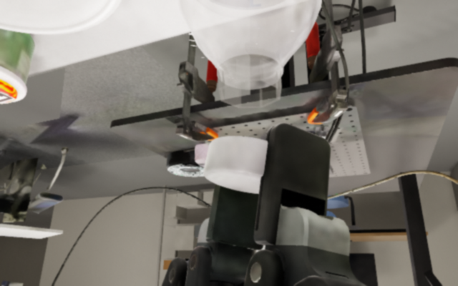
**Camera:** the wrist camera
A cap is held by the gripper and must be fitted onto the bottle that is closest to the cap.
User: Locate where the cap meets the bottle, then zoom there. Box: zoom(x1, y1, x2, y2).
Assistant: zoom(160, 40, 330, 210)
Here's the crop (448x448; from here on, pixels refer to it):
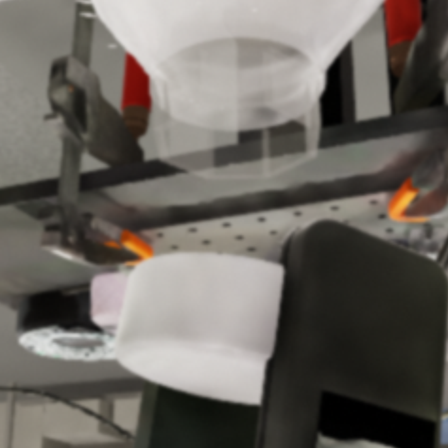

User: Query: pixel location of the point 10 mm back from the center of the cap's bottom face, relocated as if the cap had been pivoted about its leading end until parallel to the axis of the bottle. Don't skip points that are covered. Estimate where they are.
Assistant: (238, 364)

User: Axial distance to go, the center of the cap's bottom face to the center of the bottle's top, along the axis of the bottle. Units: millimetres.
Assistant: 21.1 mm

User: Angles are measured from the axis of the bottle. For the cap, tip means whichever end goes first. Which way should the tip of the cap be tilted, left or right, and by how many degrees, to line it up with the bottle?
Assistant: Left, 10 degrees

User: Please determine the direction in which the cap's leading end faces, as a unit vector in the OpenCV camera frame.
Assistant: [0.18, -0.92, 0.33]

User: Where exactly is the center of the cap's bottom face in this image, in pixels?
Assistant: (237, 292)

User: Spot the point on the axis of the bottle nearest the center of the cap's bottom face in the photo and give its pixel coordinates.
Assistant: (238, 285)

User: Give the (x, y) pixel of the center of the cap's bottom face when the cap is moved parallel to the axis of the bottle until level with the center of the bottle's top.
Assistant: (237, 152)

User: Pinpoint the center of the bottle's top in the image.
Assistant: (237, 143)

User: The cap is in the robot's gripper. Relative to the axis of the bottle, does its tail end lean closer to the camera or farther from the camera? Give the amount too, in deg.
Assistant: 1 degree closer

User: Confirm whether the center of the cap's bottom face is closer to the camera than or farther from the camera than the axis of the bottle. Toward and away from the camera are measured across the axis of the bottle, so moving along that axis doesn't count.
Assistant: farther

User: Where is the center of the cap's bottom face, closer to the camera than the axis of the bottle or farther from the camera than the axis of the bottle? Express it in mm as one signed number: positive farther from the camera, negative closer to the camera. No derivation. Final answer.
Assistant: +2.8
